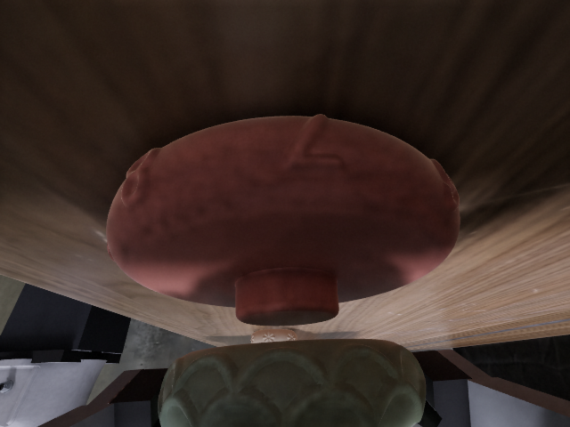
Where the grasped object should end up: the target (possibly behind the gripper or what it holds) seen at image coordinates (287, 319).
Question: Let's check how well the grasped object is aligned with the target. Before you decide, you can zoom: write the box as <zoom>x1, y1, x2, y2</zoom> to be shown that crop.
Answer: <zoom>140, 77, 490, 427</zoom>
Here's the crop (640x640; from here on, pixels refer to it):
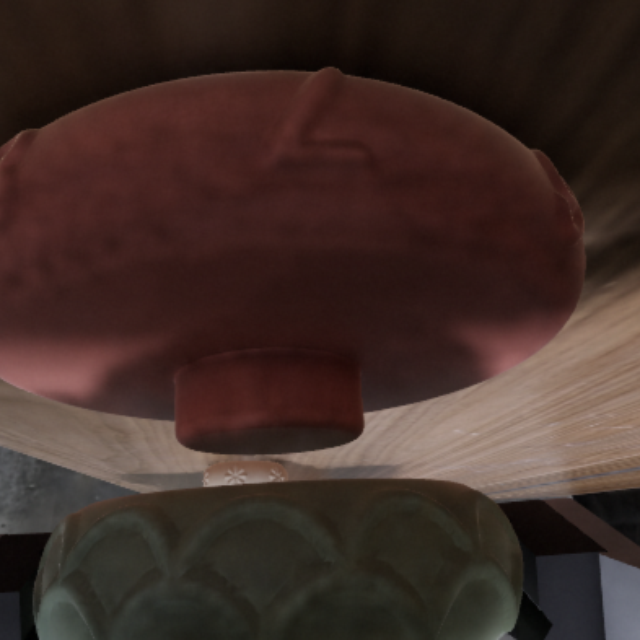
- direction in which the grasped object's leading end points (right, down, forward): [-0.05, -0.85, 0.52]
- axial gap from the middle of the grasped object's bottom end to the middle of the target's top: 5.7 mm
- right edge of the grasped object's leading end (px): [469, 486]
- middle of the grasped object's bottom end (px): [275, 497]

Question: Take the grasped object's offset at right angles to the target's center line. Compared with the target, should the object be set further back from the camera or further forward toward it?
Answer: Further forward
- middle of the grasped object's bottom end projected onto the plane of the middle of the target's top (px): [273, 459]
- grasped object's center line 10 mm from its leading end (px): [279, 573]

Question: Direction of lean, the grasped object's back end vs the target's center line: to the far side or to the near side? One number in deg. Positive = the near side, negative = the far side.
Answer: 0
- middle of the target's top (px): [270, 443]

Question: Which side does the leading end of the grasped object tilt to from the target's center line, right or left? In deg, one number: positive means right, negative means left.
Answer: -1
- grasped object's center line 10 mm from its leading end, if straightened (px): [278, 573]
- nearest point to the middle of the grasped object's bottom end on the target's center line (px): [272, 490]
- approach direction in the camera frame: [-0.04, -0.86, 0.51]
